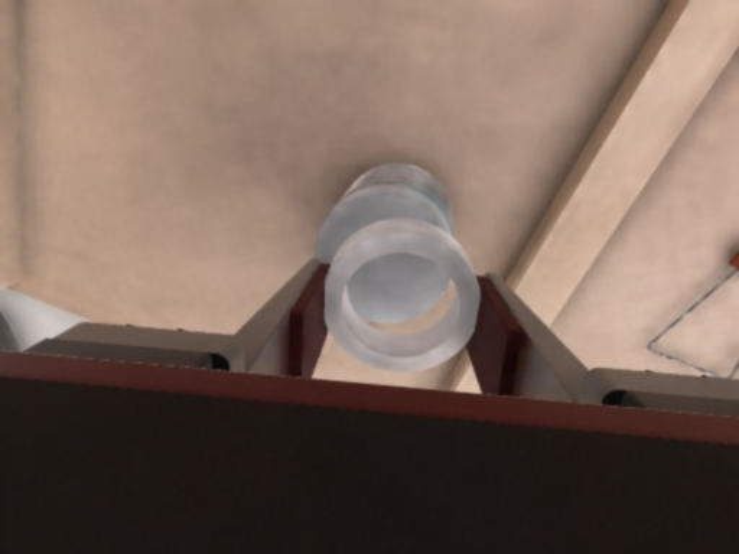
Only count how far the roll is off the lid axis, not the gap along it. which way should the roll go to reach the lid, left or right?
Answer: left
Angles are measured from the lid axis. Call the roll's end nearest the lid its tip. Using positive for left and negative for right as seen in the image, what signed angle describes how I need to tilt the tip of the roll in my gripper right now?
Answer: -4°
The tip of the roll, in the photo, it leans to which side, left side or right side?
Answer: left
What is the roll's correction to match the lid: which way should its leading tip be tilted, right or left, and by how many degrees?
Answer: Right, 4 degrees
